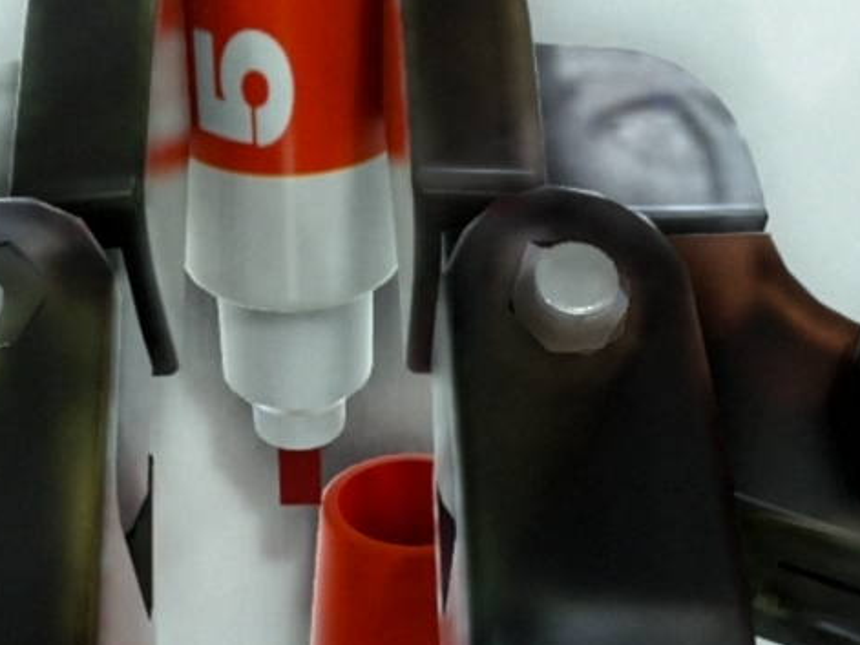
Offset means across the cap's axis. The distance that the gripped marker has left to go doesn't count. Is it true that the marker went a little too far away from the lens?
No
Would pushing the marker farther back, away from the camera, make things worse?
No
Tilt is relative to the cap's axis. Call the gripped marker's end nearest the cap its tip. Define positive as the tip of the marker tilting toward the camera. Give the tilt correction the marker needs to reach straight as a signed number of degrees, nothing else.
4
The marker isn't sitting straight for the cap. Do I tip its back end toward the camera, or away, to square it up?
Away
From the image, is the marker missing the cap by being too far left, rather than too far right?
Yes
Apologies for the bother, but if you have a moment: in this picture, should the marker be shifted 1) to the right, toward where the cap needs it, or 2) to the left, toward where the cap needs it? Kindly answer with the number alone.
1
